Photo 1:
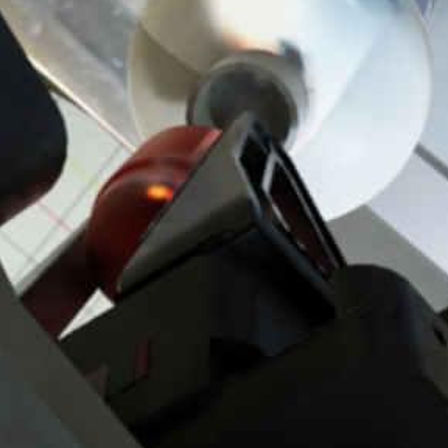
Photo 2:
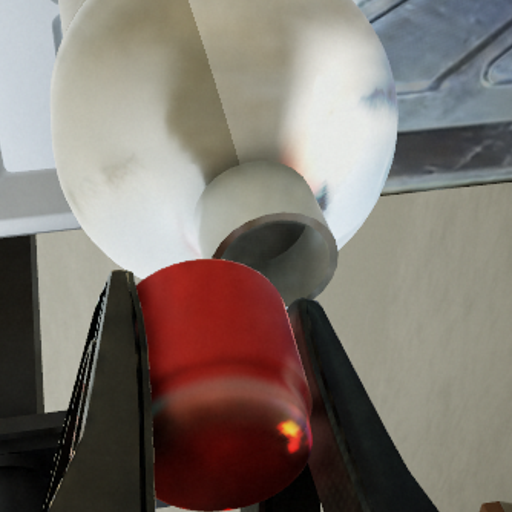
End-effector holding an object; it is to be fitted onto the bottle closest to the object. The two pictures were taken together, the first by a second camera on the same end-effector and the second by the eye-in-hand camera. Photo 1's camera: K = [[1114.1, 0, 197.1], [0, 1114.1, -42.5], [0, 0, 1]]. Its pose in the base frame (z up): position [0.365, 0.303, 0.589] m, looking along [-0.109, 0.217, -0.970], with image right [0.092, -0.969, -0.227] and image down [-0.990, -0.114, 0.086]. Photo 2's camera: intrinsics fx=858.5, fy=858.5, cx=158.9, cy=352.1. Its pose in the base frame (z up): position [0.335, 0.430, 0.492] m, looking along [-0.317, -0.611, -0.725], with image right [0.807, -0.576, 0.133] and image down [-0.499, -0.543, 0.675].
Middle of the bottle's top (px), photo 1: [241, 119]
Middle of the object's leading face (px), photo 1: [197, 194]
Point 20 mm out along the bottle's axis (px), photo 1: [219, 145]
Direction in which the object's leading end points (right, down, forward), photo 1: [0.24, -0.13, 0.96]
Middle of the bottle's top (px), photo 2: [273, 268]
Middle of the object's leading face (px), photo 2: [198, 321]
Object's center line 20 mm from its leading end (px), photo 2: [215, 412]
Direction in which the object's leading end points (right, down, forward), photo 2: [-0.09, -0.69, 0.72]
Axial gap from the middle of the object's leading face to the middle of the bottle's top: 8 mm
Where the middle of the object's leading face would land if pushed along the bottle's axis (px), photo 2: [190, 290]
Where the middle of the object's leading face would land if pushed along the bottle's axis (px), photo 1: [207, 181]
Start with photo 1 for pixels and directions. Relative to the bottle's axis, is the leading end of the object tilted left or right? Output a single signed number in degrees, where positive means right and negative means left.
0.8
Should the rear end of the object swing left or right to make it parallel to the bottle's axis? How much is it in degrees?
Right, 0.8°
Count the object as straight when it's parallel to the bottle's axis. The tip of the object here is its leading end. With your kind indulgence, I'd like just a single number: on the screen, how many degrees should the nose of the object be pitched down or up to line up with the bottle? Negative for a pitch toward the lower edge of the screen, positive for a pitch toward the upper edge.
-2.7°
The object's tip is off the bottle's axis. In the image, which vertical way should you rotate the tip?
Down
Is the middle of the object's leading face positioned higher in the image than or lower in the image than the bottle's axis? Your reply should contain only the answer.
Lower
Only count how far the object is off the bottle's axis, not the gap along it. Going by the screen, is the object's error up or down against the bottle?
The error is down on the screen.
